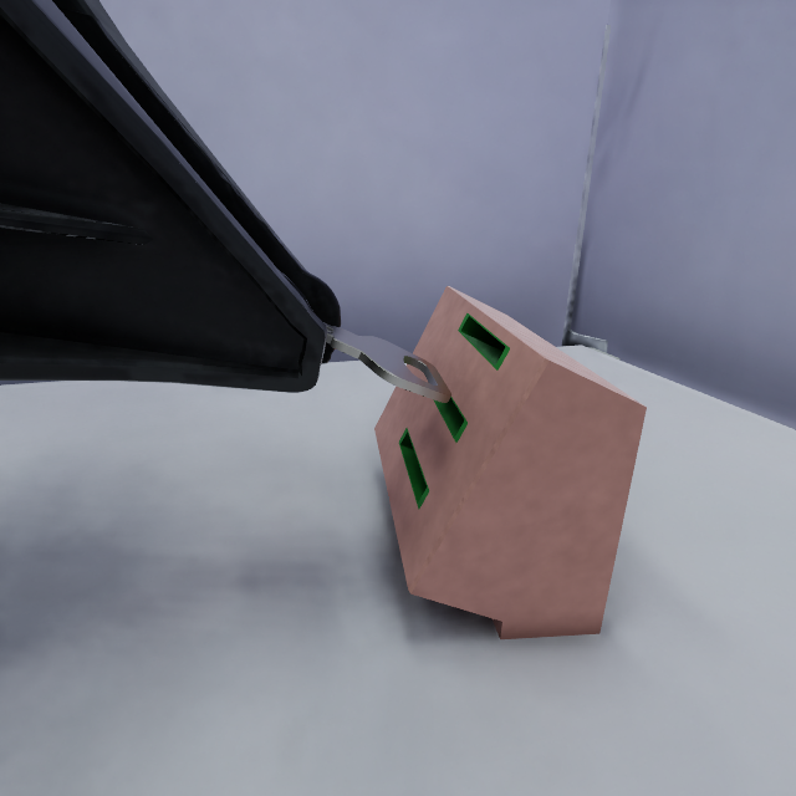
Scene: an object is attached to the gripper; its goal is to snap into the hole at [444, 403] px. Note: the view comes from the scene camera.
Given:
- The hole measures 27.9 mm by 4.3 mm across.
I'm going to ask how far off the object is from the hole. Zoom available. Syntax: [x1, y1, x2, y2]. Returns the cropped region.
[270, 230, 580, 540]
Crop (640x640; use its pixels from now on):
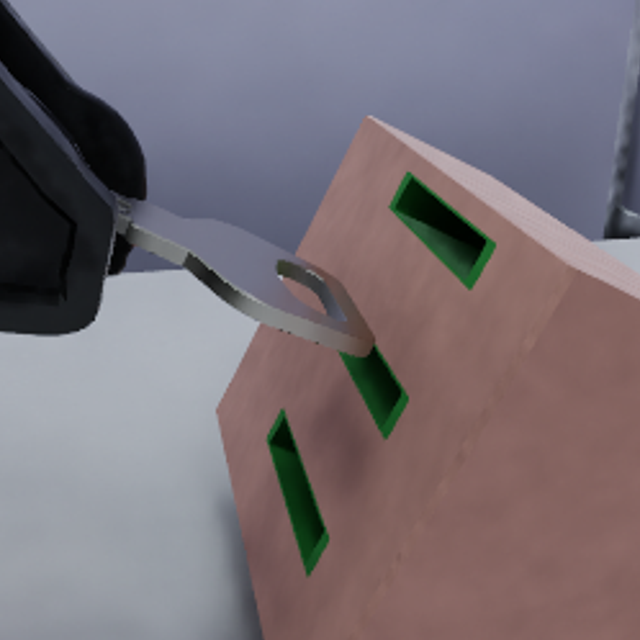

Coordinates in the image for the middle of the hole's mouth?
[361, 358]

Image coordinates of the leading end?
[355, 317]

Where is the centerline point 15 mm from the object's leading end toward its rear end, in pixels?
[224, 259]

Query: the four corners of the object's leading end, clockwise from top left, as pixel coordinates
[340, 277], [383, 347], [373, 364], [332, 292]

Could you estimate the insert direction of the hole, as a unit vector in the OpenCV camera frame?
[0.89, 0.37, 0.27]

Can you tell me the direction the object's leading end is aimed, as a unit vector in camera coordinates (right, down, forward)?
[0.89, 0.37, 0.28]

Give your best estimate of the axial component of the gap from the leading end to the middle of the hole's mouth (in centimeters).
0.50

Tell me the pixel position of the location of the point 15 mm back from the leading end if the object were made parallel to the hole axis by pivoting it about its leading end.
[224, 260]

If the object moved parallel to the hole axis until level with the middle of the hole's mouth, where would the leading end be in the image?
[396, 335]

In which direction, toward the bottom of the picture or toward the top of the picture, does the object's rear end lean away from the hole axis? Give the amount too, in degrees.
0°

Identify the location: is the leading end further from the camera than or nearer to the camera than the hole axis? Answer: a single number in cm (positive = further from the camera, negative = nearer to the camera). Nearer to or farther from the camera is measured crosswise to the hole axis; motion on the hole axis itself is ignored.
-0.68

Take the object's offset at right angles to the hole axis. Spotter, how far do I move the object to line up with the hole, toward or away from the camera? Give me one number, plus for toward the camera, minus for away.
-6.8 mm

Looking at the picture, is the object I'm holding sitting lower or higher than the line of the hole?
higher

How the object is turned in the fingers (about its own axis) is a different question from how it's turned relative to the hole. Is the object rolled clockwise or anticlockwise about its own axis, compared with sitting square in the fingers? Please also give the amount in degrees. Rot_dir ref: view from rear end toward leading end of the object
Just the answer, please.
0°
